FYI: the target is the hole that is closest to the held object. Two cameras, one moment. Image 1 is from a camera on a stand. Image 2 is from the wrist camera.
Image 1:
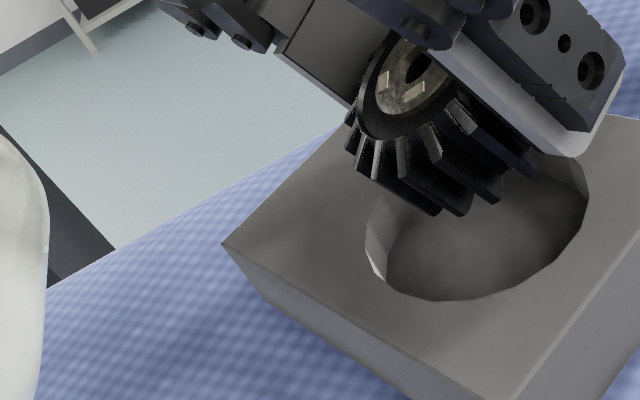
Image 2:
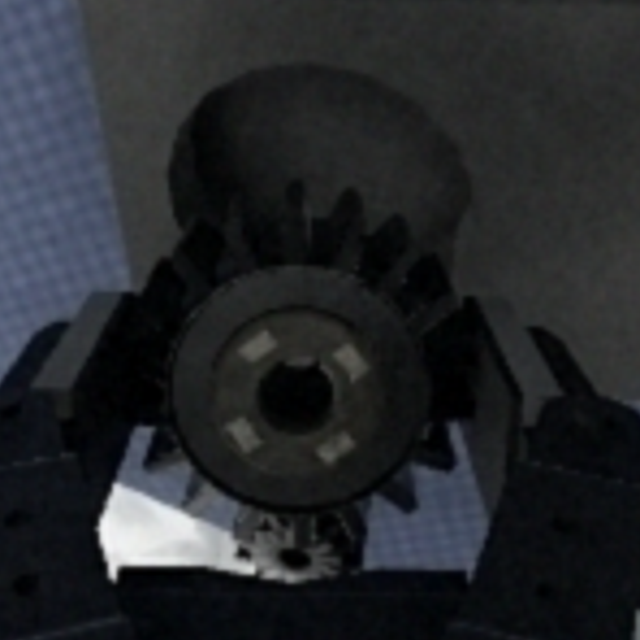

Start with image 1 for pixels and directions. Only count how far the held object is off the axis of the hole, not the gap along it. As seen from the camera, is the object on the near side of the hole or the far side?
far
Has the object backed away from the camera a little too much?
Yes
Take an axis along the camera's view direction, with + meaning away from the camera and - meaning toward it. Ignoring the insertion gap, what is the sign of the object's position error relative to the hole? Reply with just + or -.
+
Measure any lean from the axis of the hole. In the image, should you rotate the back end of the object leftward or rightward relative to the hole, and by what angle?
Rightward, 24°
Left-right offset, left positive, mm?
-11.0 mm
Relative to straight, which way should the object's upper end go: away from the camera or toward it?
Its upper end should go away from the camera.
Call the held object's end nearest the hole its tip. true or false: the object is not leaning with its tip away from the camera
false
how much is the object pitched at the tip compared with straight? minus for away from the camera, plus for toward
-4°
